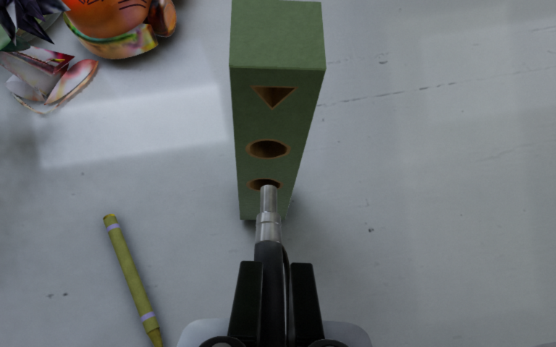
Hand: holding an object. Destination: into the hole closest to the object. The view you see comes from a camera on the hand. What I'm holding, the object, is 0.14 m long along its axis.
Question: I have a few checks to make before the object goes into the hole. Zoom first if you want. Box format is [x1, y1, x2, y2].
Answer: [150, 80, 400, 330]
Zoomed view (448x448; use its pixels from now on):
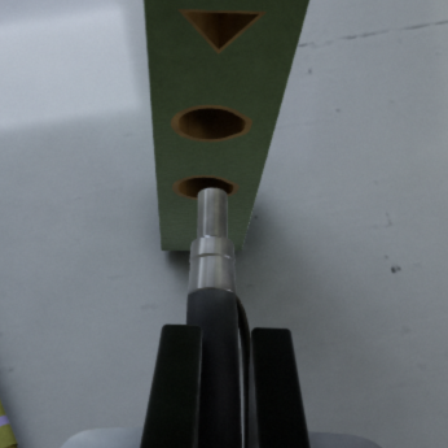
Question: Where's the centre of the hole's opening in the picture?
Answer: (211, 124)
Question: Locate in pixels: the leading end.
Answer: (212, 193)
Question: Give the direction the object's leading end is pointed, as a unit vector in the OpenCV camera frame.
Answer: [-0.01, -0.89, 0.46]
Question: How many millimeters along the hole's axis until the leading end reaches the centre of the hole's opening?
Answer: 21.9 mm
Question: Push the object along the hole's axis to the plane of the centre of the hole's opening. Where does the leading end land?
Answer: (212, 101)
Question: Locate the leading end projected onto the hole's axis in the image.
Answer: (212, 211)
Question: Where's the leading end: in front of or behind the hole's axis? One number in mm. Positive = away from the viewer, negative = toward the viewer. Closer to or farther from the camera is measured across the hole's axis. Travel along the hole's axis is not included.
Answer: -10.8
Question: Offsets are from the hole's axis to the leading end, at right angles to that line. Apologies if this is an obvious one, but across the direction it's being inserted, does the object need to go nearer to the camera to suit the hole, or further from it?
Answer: further
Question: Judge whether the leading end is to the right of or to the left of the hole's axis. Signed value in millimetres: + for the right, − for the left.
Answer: 0.1
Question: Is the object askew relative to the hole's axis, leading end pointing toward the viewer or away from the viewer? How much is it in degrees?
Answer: Away, 3°
